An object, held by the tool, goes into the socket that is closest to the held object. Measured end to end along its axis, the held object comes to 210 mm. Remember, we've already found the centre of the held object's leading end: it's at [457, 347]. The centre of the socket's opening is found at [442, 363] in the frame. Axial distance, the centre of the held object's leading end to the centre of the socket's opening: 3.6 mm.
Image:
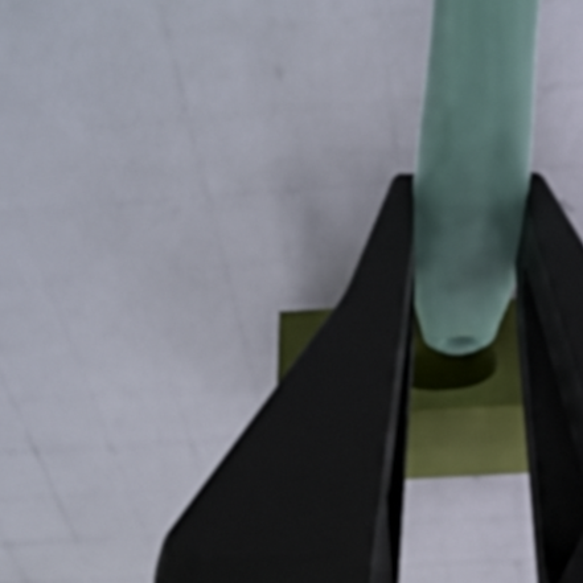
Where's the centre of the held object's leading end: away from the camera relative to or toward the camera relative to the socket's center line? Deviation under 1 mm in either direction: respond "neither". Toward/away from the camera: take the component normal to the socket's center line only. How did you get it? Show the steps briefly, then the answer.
Leading end at [457, 347], socket at [442, 363]
Gap along the axis ≈ 3.6 mm
Pushed straight in, it lands at [457, 355]
Its miss has a component of 9.3 px away from the camera
Scale that way ≈ 4.25 px/mm
Offset = 9.3 / 4.25 = 2.2 mm
Answer: away
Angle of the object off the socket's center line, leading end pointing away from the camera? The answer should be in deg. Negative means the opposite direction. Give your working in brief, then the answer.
Leading end at [457, 347]
50 mm back along its center line: [469, 213]
If it were straight, that would be at [467, 202]
The difference has a component of 10.9 px toward the camera
At about 5.12 px/mm, that's 10.9 / 5.12 = 2.1 mm
Its tail end leans asin(2.1 / 50) = 2° that way, so its leading end points away from the camera
Answer: 2
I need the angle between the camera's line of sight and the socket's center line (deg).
26
